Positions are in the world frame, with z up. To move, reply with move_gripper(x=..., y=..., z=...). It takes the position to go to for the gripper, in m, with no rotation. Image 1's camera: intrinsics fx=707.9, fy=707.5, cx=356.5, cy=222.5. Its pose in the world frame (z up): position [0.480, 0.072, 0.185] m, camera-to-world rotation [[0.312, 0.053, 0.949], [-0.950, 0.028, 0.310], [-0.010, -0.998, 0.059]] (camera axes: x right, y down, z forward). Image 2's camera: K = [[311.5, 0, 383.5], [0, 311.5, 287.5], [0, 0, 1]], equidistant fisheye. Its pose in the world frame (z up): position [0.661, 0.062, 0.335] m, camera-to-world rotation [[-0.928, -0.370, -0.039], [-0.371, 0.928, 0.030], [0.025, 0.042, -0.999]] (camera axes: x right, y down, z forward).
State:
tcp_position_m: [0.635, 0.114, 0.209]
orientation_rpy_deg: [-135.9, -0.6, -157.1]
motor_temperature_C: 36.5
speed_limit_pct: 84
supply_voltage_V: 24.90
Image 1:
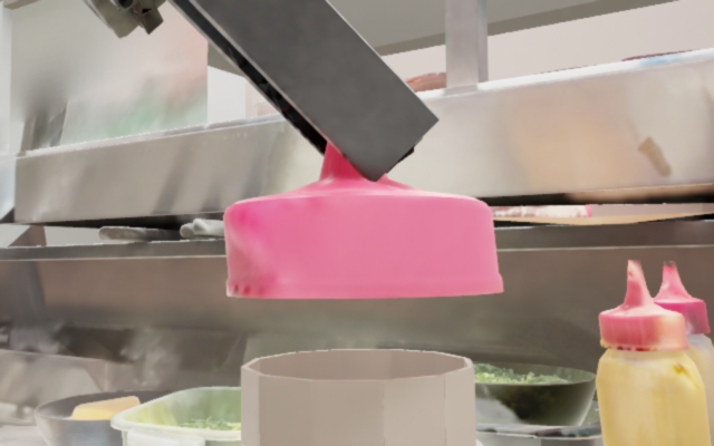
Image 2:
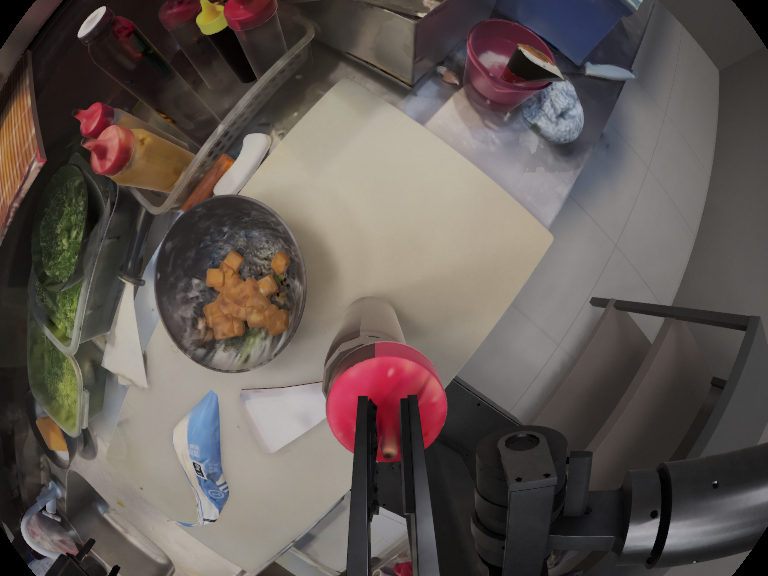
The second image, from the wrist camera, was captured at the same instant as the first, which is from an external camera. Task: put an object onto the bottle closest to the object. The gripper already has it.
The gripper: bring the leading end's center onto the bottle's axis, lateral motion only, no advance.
move_gripper(x=0.644, y=0.119, z=0.209)

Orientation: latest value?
[-135.9, -0.6, -157.1]

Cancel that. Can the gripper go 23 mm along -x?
move_gripper(x=0.612, y=0.114, z=0.209)
